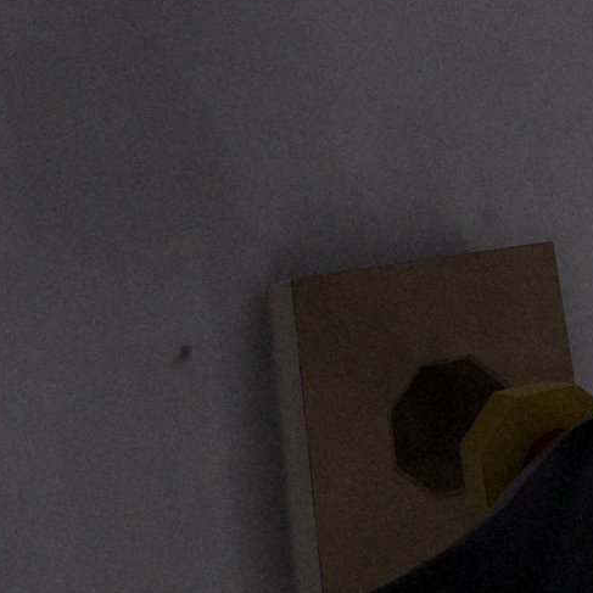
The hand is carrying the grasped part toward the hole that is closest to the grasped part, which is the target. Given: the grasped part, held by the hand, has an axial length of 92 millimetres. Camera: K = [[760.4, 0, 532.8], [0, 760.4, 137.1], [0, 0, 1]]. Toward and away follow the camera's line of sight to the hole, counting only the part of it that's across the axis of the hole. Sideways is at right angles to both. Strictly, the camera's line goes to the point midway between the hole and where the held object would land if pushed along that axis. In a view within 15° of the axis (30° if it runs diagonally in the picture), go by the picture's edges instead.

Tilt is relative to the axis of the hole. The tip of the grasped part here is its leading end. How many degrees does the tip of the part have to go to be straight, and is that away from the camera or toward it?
7°, toward the camera
